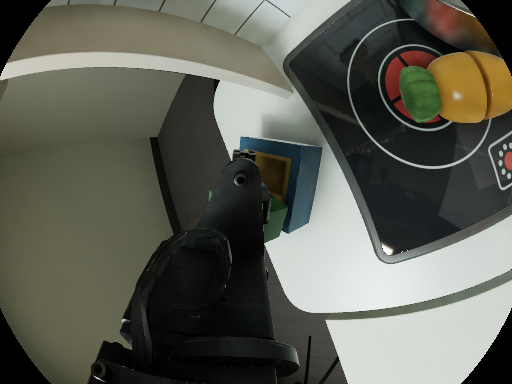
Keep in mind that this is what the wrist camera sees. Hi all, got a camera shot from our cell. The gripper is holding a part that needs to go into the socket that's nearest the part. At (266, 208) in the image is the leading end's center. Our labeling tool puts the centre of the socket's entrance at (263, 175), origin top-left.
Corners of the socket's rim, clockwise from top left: (247, 152), (286, 161), (281, 201), (244, 186)
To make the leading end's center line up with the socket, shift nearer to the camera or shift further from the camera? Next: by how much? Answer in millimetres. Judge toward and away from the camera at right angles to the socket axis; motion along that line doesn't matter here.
2.8 mm further
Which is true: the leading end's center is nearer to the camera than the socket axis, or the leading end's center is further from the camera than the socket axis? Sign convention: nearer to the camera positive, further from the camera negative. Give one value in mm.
2.8
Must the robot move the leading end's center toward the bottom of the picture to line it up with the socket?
No
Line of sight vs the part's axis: 52 deg
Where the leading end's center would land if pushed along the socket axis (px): (272, 206)
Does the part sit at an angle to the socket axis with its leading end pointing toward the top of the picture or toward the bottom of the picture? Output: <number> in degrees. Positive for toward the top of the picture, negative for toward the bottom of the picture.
0
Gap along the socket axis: 7.0 mm
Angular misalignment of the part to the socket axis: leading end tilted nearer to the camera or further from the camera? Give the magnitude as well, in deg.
8 deg nearer
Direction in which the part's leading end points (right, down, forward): [0.79, -0.17, 0.59]
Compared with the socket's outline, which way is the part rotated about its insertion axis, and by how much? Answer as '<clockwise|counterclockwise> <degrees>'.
clockwise 11
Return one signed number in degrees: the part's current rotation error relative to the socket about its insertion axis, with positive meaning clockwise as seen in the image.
11
